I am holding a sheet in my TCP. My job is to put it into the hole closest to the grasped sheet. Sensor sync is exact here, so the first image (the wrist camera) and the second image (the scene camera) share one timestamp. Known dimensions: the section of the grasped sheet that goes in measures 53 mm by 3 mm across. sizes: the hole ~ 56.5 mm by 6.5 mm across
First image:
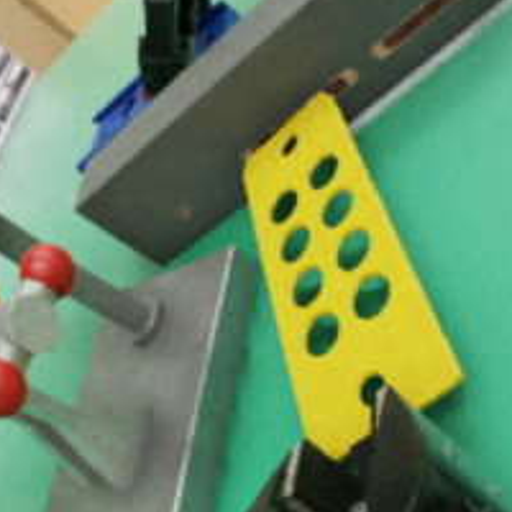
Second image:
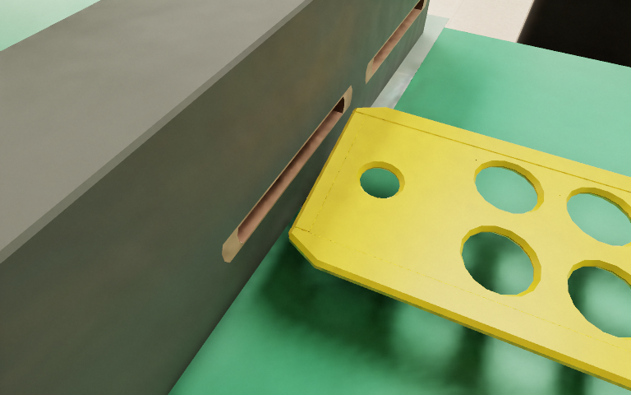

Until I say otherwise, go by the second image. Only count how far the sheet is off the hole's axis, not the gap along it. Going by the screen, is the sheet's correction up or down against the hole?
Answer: The correction is down on the screen.
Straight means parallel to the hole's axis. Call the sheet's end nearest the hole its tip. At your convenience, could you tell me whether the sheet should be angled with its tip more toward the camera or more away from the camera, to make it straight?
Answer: Away
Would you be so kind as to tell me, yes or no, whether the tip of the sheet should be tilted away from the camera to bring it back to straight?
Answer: Yes
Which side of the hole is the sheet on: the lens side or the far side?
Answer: the lens side
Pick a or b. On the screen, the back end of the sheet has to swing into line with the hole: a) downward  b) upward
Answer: a
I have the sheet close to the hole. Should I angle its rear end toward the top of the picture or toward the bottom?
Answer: Bottom
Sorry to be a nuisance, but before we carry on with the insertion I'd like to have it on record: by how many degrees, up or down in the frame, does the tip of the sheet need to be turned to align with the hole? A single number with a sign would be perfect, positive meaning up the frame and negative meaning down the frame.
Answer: +2°
